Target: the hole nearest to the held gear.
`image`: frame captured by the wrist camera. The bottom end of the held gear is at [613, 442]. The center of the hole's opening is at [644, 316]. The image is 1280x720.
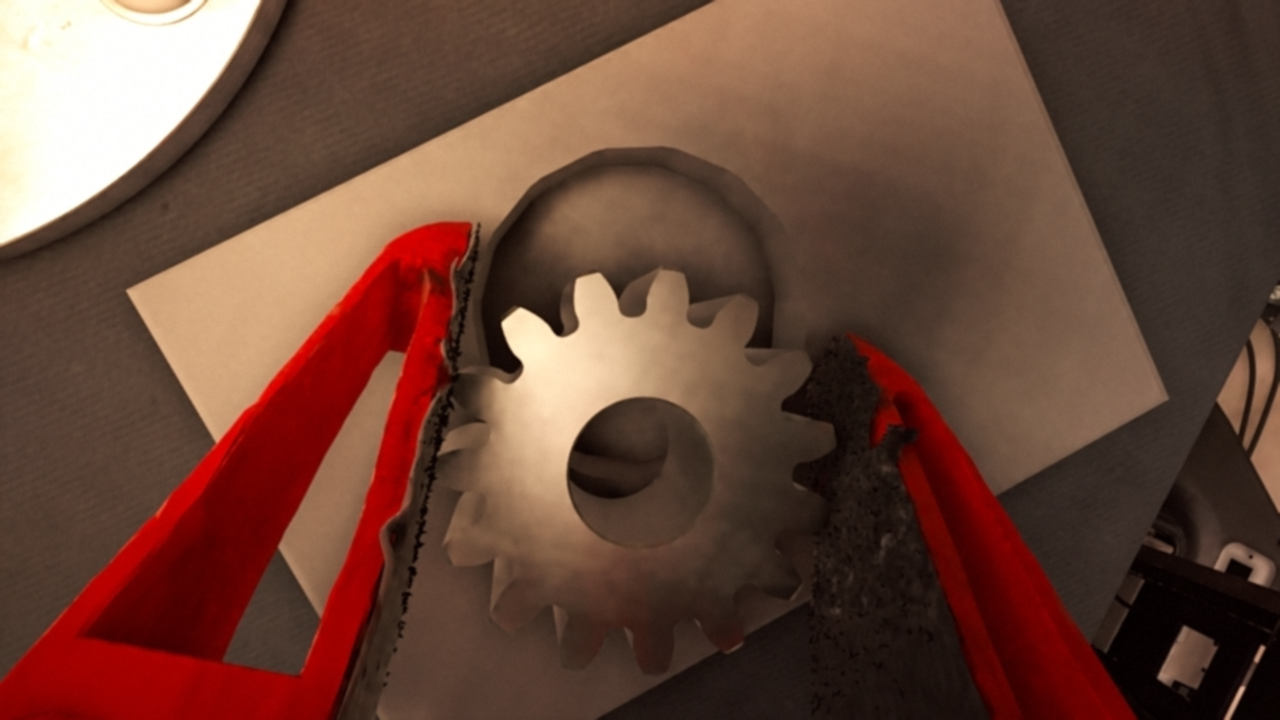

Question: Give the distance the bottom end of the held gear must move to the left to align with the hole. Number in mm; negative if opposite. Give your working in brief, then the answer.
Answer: Leading end at [613, 442], hole at [644, 316]
Gap along the axis ≈ 1.4 mm
Pushed straight in, it lands at [612, 440]
Its miss has a component of 32.5 px to the left
Scale that way ≈ 7.42 px/mm
Offset = 32.5 / 7.42 = 4.4 mm
Final answer: -4.4
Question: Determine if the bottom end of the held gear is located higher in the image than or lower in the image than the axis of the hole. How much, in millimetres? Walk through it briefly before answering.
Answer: Leading end at [613, 442], hole at [644, 316]
Gap along the axis ≈ 1.4 mm
Pushed straight in, it lands at [612, 440]
Its miss has a component of 123.4 px toward the bottom of the picture
Scale that way ≈ 7.43 px/mm
Offset = 123.4 / 7.43 = 16.6 mm
Final answer: Lower, 16.6 mm
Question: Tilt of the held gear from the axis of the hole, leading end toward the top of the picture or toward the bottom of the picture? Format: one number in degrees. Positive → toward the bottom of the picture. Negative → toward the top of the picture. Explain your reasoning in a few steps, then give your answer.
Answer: Leading end at [613, 442]
20 mm back along its center line: [634, 464]
If it were straight, that would be at [629, 474]
The difference has a component of 9.6 px toward the top of the picture
At about 9.1 px/mm, that's 9.6 / 9.1 = 1.1 mm
Its rear end leans asin(1.1 / 20) = 3° that way, so its leading end points toward the bottom of the picture
Final answer: 3
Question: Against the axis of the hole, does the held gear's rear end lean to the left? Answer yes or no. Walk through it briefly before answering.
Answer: Leading end at [613, 442]
20 mm back along its center line: [634, 464]
If it were straight, that would be at [629, 474]
The difference has a component of 5.4 px to the right
At about 9.16 px/mm, that's 5.4 / 9.16 = 0.6 mm
Its rear end leans asin(0.6 / 20) = 2° that way, so its leading end points to the left
Final answer: No
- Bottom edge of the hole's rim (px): [644, 483]
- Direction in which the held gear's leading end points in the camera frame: [-0.15, -0.02, 0.99]
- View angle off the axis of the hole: 7°
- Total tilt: 3°
